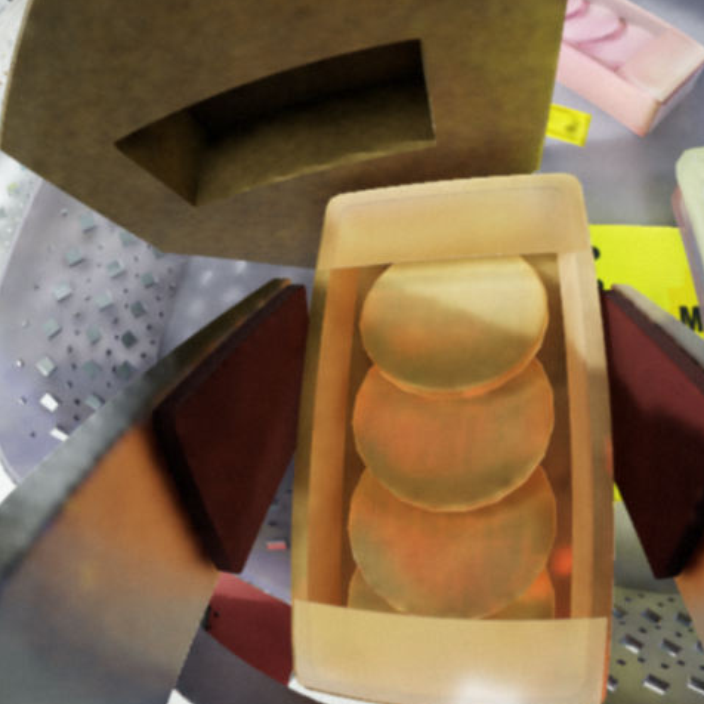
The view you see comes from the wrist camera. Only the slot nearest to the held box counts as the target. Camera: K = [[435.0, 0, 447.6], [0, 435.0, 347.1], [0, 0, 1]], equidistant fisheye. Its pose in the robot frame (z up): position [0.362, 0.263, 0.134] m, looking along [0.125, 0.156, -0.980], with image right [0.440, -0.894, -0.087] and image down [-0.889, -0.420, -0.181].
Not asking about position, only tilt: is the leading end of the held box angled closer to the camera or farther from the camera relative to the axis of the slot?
farther

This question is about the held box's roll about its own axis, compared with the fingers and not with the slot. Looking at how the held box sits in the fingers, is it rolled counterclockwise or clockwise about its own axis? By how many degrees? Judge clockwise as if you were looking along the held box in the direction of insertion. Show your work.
Across its leading end, its midline runs from (349, 223) to (572, 205)
Square in the fingers, that would run from (343, 212) to (569, 216)
So it's rolled about 10° counterclockwise
So: counterclockwise, 10 degrees

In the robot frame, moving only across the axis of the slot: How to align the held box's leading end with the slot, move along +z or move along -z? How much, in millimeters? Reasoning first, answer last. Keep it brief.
Move right ≈ -32.8 mm, along [0.55, -0.81, -0.19]
Move farther from the camera ≈ -21.9 mm, along [-0.11, 0.16, -0.98]
z: -32.8 × -0.19 + -21.9 × -0.98 = 27.7 mm
So: +z, 27.7 mm

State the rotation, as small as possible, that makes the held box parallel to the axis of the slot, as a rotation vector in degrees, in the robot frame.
[4, -7, 8]

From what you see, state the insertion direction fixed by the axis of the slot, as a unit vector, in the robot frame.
[0.83, 0.56, 0.00]

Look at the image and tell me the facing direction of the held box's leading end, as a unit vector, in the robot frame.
[0.89, 0.44, -0.14]

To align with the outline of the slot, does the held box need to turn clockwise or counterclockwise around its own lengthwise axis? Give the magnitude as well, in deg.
clockwise, 4 degrees

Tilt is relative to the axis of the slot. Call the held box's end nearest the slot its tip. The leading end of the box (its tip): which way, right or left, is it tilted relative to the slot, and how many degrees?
Right, 9°

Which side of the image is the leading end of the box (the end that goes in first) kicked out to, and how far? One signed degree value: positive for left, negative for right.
-9°

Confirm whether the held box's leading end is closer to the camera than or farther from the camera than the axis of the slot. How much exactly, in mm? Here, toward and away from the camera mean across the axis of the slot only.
farther, 21.9 mm

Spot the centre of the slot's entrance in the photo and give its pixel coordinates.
(276, 134)

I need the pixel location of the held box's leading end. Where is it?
(457, 211)

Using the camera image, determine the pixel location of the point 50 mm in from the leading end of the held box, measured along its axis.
(455, 459)

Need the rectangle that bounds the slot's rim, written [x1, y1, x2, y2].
[111, 37, 441, 208]

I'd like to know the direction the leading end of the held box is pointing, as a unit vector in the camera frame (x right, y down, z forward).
[0.01, -0.95, 0.32]

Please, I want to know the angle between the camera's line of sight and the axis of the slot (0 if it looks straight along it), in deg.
49 degrees

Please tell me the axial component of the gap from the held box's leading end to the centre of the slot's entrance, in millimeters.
7.2 mm

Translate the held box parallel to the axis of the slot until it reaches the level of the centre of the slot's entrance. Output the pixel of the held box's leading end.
(452, 183)

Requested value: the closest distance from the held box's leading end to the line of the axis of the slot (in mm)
39.4 mm
